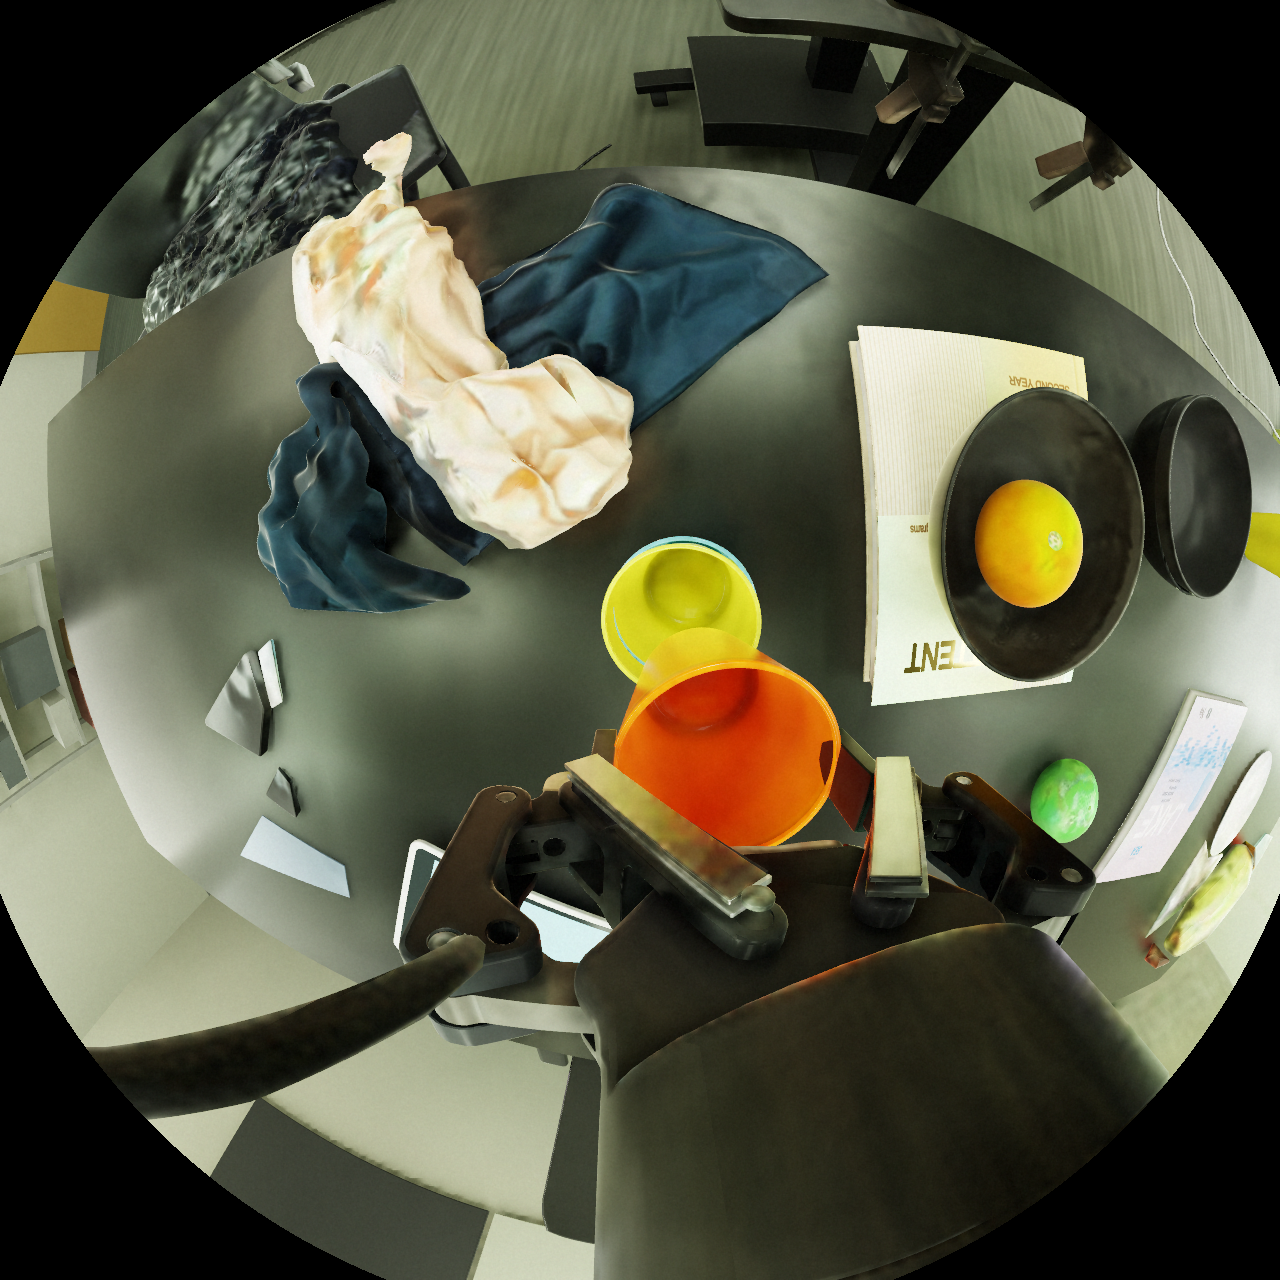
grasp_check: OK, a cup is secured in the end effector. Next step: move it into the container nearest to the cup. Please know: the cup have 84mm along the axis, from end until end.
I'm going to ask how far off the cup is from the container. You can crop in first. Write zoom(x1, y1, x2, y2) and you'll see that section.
zoom(490, 460, 850, 820)
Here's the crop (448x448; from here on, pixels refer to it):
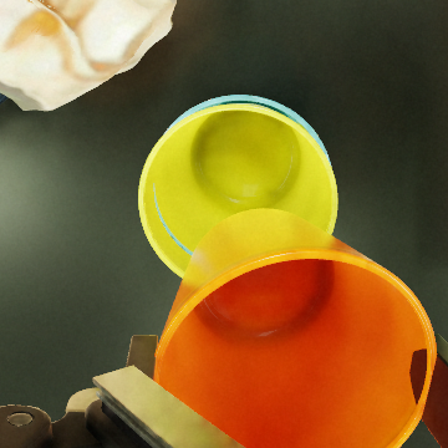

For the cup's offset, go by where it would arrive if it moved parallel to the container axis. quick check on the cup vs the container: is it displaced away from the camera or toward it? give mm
away from the camera, 26.0 mm

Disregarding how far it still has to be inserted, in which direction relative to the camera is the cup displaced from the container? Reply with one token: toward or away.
away

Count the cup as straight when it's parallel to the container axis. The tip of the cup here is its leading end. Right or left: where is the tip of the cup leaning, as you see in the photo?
left

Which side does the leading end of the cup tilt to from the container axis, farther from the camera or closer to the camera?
Farther

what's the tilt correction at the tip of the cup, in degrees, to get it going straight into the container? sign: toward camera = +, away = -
+4°

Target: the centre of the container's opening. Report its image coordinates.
[237, 205]

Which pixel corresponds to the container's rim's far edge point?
[229, 291]

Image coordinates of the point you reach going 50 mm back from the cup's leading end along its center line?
[279, 333]

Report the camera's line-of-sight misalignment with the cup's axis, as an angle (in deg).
22°

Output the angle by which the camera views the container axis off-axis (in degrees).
18°

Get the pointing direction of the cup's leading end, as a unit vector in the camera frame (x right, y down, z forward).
[-0.01, -0.28, 0.96]

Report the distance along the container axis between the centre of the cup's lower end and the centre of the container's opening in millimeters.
6.2 mm

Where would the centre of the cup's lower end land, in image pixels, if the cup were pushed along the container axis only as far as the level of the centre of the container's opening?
[260, 269]

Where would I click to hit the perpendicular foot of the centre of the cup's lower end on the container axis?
[236, 210]
